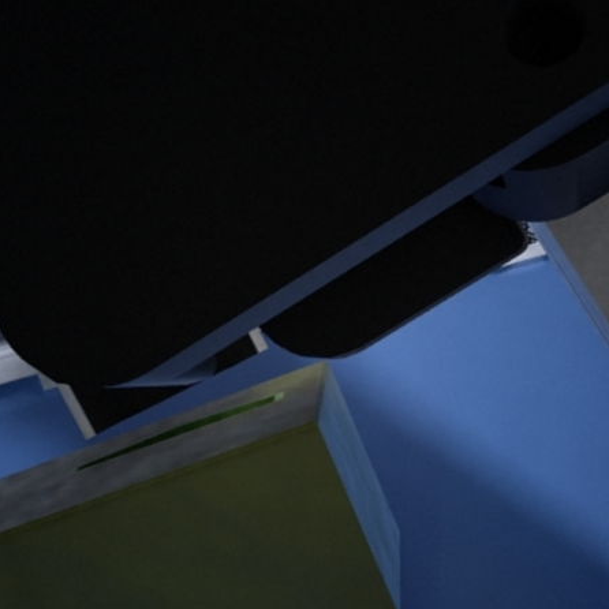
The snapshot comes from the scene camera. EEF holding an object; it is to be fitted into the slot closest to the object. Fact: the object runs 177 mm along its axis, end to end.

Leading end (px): [177, 393]
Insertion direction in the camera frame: [0.38, 0.90, 0.23]
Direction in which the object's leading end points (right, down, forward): [0.43, 0.88, 0.22]
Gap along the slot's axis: 5.1 mm
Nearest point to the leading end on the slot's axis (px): [158, 397]
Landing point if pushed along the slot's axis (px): [193, 429]
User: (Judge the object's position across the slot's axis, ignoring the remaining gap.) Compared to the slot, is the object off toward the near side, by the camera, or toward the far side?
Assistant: Toward the near side, 2.5 mm.
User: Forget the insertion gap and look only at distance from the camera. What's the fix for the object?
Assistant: Move it away from the camera.
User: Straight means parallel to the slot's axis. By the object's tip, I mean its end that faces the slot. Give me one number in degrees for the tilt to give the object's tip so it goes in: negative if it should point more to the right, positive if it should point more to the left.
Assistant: +3°
